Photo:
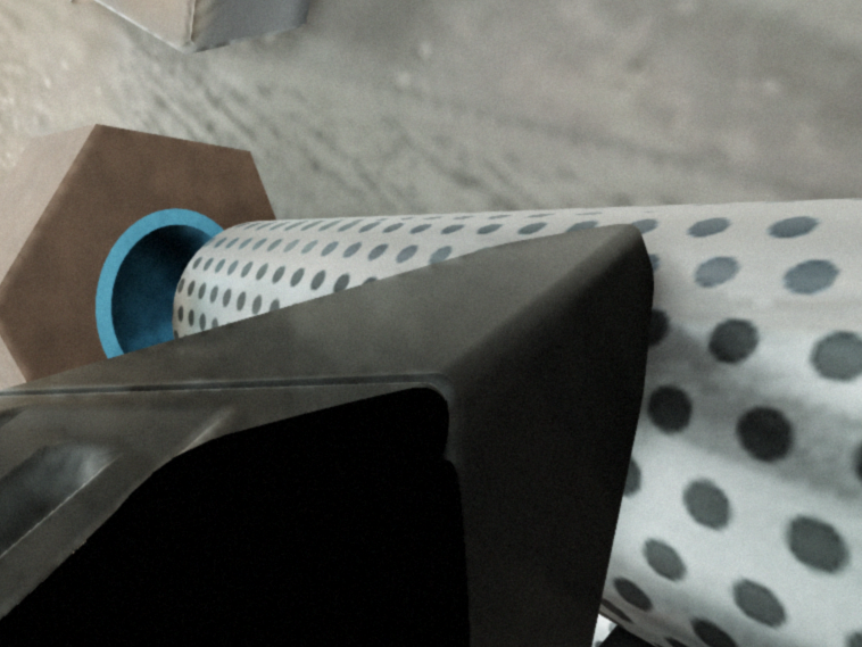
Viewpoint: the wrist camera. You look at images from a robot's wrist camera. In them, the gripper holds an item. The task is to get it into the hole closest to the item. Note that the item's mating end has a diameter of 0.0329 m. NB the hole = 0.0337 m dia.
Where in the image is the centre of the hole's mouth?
[180, 302]
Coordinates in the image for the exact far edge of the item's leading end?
[343, 321]
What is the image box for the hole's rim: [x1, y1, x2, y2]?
[111, 224, 238, 381]
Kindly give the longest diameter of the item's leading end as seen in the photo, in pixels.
187
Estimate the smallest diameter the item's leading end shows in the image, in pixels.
169
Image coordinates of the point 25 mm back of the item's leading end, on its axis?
[332, 331]
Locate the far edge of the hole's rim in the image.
[238, 306]
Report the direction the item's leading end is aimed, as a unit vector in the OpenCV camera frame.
[-0.49, -0.02, 0.87]
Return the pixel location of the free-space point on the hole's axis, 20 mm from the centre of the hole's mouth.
[243, 306]
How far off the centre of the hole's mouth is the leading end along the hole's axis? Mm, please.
34.0 mm
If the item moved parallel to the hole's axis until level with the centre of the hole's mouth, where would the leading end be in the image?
[148, 306]
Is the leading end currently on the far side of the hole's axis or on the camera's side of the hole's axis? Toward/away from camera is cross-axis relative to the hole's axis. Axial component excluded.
Camera's side
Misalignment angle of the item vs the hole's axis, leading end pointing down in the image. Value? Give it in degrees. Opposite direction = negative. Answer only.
-4
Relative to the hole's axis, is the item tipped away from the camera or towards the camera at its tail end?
Towards
